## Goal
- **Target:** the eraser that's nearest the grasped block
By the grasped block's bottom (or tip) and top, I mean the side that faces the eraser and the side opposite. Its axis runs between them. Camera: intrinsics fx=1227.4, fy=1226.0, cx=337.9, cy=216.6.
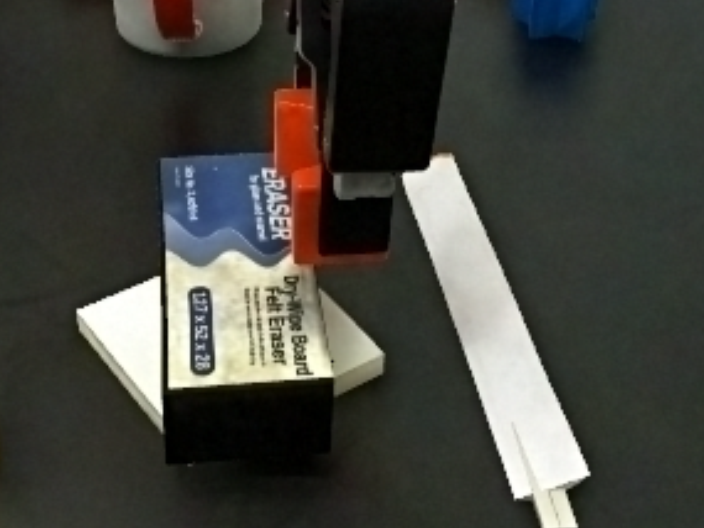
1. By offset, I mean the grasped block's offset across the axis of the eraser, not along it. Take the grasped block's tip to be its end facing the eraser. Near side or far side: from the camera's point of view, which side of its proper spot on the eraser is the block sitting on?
Far side

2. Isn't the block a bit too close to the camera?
No

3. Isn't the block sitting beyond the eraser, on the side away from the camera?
Yes

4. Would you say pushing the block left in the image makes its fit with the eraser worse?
No
